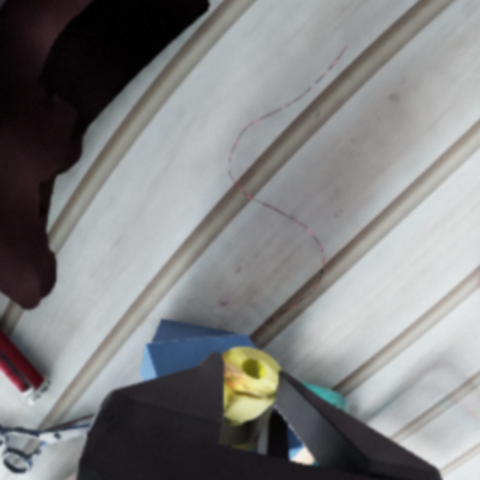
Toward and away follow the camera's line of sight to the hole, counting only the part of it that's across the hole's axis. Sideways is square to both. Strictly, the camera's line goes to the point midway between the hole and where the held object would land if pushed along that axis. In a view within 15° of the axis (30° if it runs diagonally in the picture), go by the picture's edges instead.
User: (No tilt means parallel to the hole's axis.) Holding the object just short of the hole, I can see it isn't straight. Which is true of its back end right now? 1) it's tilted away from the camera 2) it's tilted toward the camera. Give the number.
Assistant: 1

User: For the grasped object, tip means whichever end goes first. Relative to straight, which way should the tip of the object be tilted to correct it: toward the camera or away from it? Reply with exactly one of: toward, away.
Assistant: away

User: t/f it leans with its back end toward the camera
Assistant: false
